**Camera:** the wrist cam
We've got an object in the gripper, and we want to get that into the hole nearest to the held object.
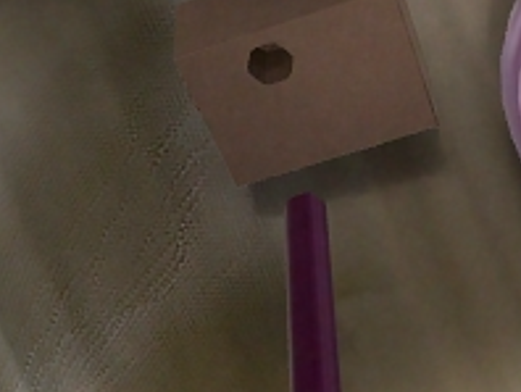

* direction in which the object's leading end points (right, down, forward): [-0.01, -0.65, 0.76]
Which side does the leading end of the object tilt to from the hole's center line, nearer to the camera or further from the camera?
further
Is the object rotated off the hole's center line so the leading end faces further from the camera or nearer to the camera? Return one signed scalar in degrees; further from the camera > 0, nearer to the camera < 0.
+4
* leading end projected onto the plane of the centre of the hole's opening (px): (298, 76)
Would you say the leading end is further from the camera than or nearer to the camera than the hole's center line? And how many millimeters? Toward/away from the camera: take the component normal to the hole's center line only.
further, 3 mm
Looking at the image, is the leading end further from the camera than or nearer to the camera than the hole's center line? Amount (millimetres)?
further, 3 mm
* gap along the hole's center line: 45 mm
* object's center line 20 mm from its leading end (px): (308, 275)
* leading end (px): (305, 209)
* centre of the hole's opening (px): (270, 64)
